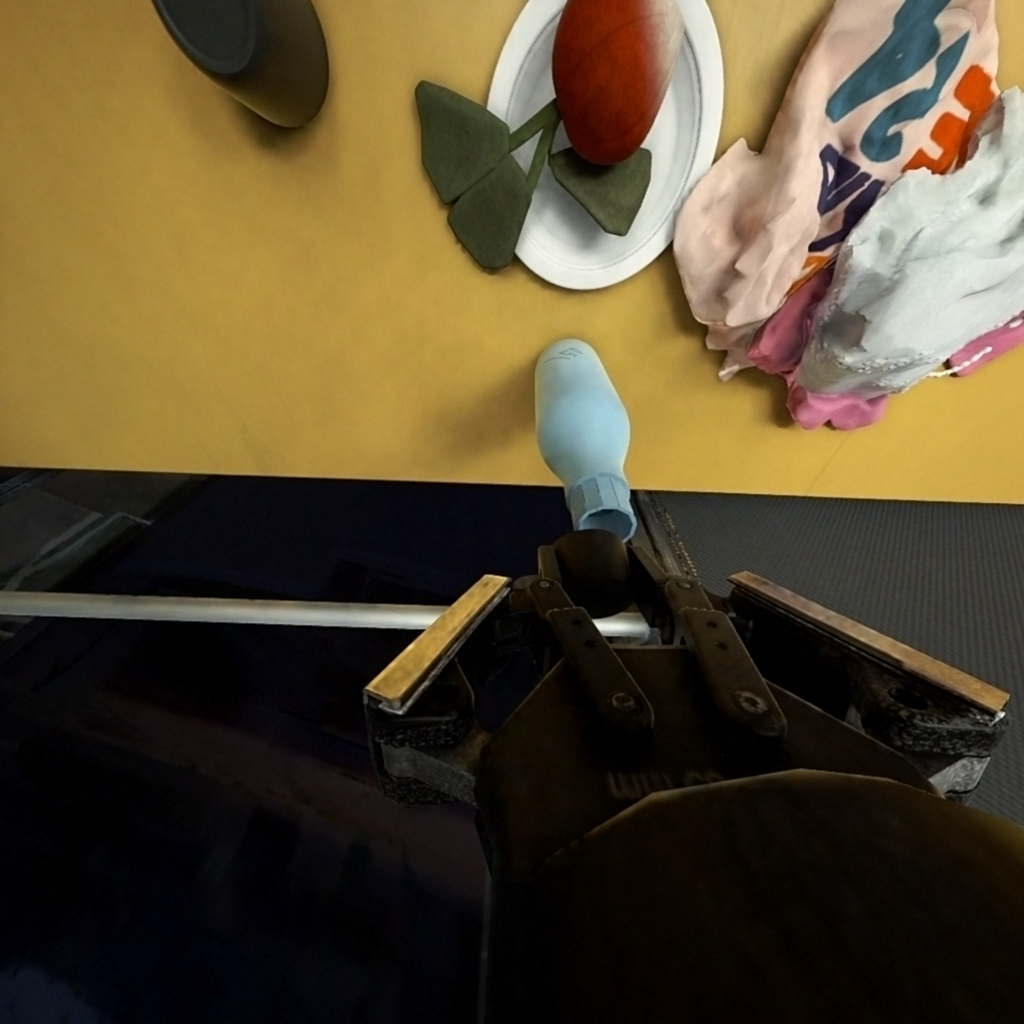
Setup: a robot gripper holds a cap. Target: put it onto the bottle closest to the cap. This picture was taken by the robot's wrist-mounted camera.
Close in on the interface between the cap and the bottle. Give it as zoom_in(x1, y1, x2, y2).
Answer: zoom_in(520, 480, 690, 650)
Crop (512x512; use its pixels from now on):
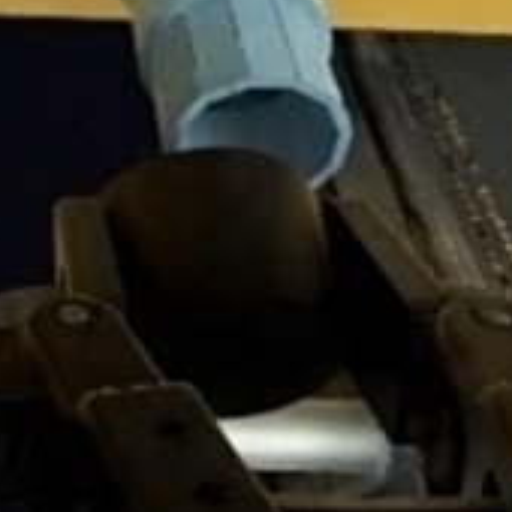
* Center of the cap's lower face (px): [201, 220]
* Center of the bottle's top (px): [257, 147]
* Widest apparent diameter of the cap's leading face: 228 px
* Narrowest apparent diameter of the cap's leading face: 137 px
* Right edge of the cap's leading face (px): [316, 200]
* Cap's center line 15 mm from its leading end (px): [214, 296]
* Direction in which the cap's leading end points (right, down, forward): [0.02, -0.70, 0.71]
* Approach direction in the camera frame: [0.03, -0.65, 0.76]
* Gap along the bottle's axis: 13.0 mm
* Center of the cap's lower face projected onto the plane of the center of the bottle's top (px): [190, 166]
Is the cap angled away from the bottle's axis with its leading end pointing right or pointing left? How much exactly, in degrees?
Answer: 1° right
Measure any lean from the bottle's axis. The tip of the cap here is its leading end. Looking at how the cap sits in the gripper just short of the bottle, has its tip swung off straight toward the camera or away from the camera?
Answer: Its tip has swung 4° toward the camera.
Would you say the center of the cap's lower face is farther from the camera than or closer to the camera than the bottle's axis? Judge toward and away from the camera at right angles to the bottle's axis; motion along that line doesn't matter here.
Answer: Farther
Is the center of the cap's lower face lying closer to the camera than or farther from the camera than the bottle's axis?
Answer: Farther
